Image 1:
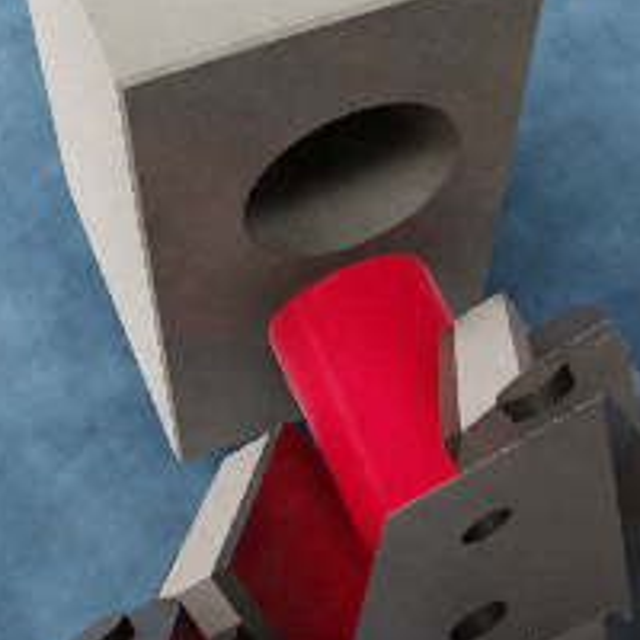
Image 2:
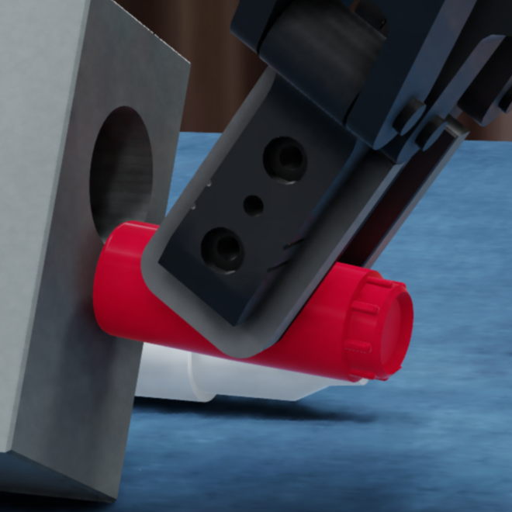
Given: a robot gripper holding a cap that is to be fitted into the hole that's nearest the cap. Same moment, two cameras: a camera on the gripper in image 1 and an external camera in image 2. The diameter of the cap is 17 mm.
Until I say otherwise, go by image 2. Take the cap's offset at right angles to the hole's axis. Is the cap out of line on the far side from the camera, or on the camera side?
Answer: On the camera side, 5 mm.
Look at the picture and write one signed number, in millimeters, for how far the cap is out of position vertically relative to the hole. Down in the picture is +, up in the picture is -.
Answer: +14 mm
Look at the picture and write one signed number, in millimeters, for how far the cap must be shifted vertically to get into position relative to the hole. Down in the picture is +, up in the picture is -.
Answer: -14 mm
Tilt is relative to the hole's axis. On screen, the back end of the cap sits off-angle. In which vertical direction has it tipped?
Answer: Down
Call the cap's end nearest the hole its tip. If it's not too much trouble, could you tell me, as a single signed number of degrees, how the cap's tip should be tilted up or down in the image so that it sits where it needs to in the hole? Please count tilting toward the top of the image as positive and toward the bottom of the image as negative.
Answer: -6°
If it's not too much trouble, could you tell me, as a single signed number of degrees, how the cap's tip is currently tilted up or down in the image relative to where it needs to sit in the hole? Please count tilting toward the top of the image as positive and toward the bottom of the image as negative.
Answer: +6°
